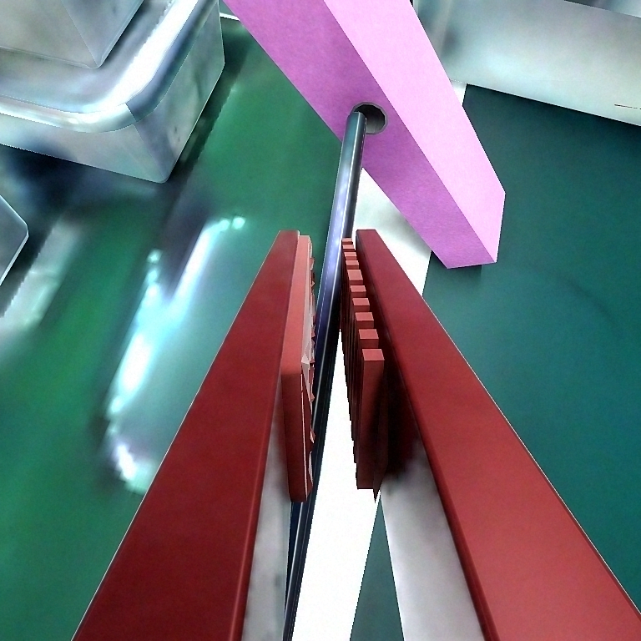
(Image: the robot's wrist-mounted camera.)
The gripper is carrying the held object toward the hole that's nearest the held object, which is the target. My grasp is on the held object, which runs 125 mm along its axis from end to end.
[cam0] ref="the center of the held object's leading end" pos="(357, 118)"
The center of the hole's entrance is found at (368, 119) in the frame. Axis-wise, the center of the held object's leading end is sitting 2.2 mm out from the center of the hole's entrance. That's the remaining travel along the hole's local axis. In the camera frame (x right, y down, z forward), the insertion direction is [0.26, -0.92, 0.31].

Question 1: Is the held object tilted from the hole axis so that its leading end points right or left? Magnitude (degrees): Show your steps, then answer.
Leading end at (357, 118)
50 mm back along its center line: (332, 287)
If it were straight, that would be at (306, 284)
The difference has a component of 25.8 px right
At about 4.45 px/mm, that's 25.8 / 4.45 = 5.8 mm
Its tail end leans asin(5.8 / 50) = 7° that way, so its leading end points left
Answer: 7° left
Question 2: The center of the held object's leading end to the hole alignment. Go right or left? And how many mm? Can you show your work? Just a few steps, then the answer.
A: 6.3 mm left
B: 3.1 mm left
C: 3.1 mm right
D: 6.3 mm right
Leading end at (357, 118), hole at (368, 119)
Gap along the axis ≈ 2.2 mm
Pushed straight in, it lands at (358, 112)
Its miss has a component of 11.4 px left
Scale that way ≈ 3.7 px/mm
Offset = 11.4 / 3.7 = 3.1 mm
Answer: C
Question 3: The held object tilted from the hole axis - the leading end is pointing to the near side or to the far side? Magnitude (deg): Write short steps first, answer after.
If it were straight, the held object would be seen about 43° from end-on
It's seen about 42° from end-on
Its tail end leans 43 - 42 = 1° to the near side, so its leading end points to the far side
Answer: 1° to the far side
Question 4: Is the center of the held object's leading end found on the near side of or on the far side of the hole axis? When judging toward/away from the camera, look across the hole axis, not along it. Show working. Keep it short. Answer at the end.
Leading end at (357, 118), hole at (368, 119)
Gap along the axis ≈ 2.2 mm
Pushed straight in, it lands at (358, 112)
Its miss has a component of 3.9 px to the near side
Scale that way ≈ 3.1 px/mm
Offset = 3.9 / 3.1 = 1.3 mm
Answer: near side
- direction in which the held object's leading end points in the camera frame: [0.14, -0.93, 0.33]
